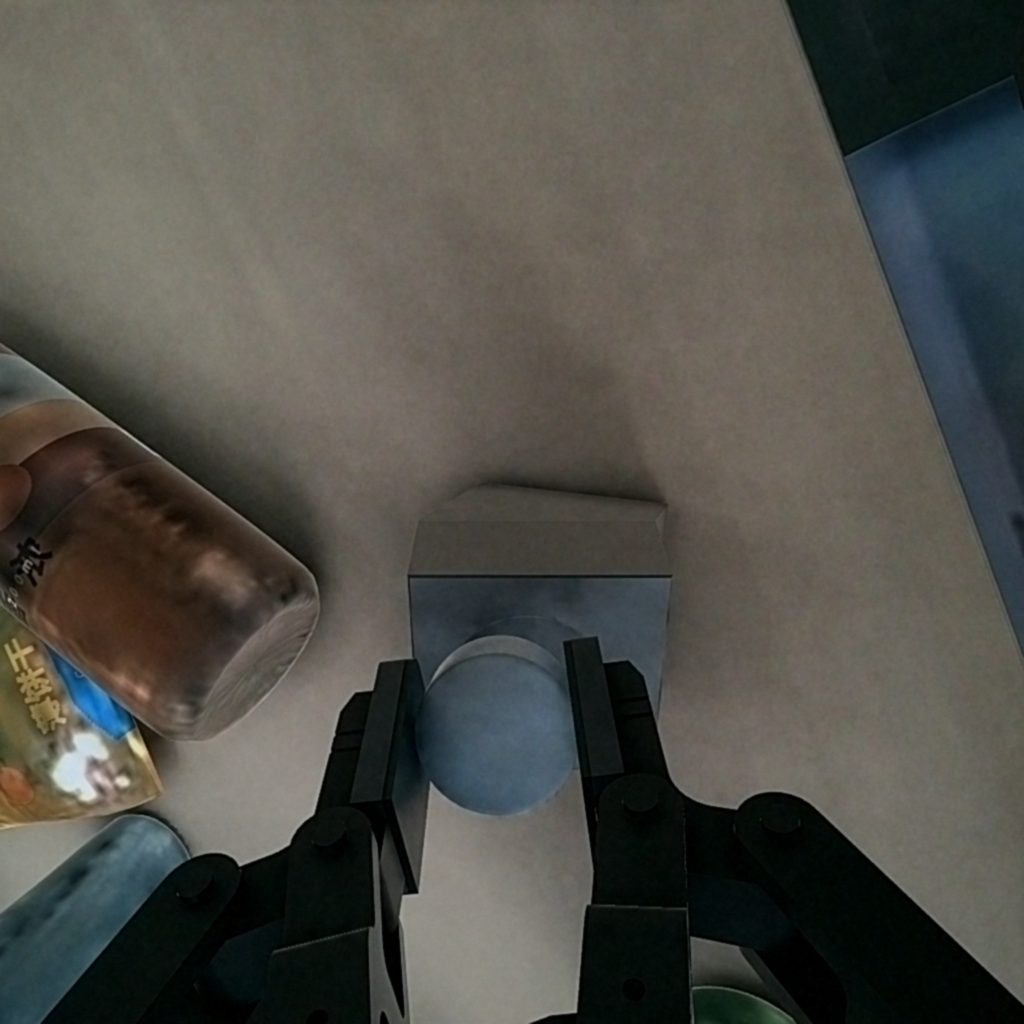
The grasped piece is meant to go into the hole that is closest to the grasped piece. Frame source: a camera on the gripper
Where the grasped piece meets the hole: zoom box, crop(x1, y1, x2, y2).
crop(240, 490, 680, 930)
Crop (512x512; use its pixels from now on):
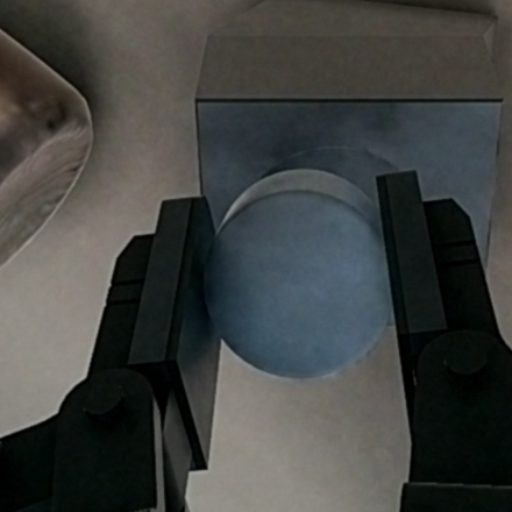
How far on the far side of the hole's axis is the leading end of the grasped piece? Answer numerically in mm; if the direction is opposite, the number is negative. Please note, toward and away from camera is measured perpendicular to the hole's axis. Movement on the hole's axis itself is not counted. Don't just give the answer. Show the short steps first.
Leading end at (304, 253), hole at (333, 218)
Gap along the axis ≈ 21.8 mm
Pushed straight in, it lands at (305, 178)
Its miss has a component of 40.9 px towards the camera
Scale that way ≈ 4.26 px/mm
Offset = 40.9 / 4.26 = 9.6 mm
=> -9.6
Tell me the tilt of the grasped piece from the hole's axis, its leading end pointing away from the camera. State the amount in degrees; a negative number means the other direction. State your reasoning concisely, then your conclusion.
If it were straight, the grasped piece would be seen about 40° from end-on
It's seen about 17° from end-on
Its back end leans 40 - 17 = 23° towards the camera, so its leading end points away from the camera
=> +23
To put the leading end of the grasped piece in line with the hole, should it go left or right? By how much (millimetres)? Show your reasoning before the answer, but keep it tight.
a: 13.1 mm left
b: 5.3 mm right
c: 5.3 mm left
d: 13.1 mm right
Leading end at (304, 253), hole at (333, 218)
Gap along the axis ≈ 21.8 mm
Pushed straight in, it lands at (305, 178)
Its miss has a component of 27.6 px left
Scale that way ≈ 5.23 px/mm
Offset = 27.6 / 5.23 = 5.3 mm
=> b
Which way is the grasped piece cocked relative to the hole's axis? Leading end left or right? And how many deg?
2 degrees right
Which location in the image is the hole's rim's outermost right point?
(420, 217)
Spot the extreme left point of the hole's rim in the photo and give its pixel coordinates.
(246, 219)
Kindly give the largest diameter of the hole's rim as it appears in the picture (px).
173
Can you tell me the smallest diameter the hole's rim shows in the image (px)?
139
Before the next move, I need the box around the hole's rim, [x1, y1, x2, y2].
[246, 146, 419, 285]
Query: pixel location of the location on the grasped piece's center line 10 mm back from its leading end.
(301, 272)
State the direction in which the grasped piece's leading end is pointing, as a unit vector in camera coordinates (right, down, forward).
[0.04, -0.06, 1.00]
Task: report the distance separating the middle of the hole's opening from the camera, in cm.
19.4 cm
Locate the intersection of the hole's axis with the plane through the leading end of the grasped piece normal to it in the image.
(335, 297)
